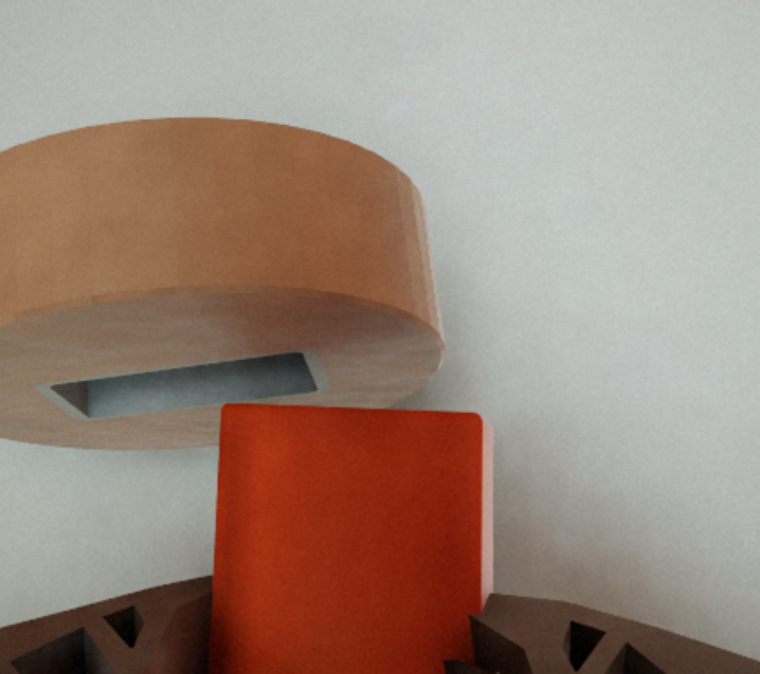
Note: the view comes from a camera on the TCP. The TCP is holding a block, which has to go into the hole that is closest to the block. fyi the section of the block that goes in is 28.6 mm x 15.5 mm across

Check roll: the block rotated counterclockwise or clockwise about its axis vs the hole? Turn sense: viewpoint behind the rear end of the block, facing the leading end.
Counterclockwise
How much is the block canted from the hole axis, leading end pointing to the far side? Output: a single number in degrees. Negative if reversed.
-9
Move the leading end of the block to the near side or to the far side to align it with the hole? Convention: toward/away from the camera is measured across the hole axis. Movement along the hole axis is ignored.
Far side
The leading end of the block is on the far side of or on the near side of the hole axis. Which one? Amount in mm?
10.9 mm to the near side
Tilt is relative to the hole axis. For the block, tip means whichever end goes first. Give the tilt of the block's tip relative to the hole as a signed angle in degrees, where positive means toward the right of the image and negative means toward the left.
+8°
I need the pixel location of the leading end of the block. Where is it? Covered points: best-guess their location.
(360, 409)
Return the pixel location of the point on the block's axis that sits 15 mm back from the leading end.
(355, 545)
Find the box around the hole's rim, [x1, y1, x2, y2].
[45, 351, 318, 419]
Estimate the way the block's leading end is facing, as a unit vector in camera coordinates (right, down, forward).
[0.04, -0.98, 0.17]
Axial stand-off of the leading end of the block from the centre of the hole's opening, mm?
7.6 mm
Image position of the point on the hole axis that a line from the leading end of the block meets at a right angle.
(192, 447)
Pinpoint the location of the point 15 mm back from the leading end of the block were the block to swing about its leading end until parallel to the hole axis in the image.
(375, 543)
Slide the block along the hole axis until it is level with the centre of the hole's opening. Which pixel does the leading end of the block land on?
(353, 345)
